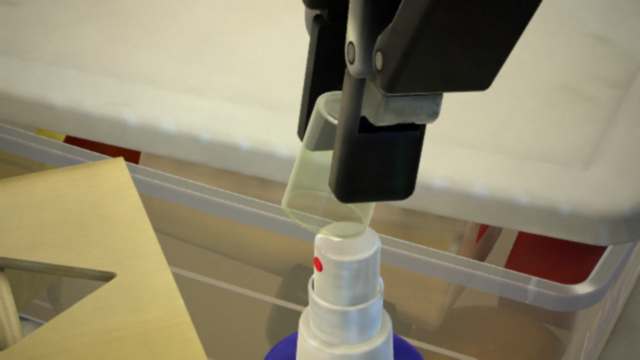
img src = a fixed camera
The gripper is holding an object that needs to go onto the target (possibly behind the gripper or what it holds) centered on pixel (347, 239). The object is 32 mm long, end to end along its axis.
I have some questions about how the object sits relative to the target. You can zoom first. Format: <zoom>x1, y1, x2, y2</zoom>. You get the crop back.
<zoom>240, 150, 420, 330</zoom>
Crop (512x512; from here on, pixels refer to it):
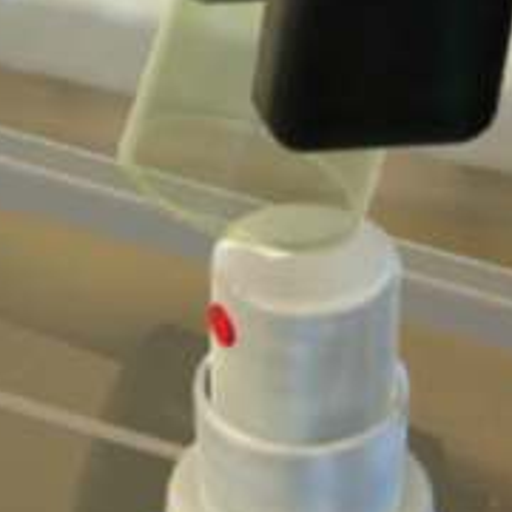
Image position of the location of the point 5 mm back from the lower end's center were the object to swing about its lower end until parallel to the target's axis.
(241, 143)
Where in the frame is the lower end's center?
(240, 185)
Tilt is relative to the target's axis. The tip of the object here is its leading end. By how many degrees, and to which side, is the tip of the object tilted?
16° to the left
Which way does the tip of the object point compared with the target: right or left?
Left
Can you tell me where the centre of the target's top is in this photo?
(306, 254)
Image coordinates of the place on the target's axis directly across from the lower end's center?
(307, 151)
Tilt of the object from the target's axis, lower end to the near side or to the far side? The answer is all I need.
near side
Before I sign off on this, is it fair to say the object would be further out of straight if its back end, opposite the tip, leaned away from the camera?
Yes
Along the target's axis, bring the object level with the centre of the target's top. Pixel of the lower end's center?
(240, 289)
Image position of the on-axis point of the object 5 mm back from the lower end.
(255, 140)
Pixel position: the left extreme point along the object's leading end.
(118, 154)
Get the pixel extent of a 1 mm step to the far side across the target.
6.5
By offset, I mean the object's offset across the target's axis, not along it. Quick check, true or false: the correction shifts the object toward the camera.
False
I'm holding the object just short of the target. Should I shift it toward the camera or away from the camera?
I should shift it away from the camera.
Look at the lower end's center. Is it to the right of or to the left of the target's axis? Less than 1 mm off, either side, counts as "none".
left
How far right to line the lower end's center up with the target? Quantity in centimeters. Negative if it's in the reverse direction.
0.63
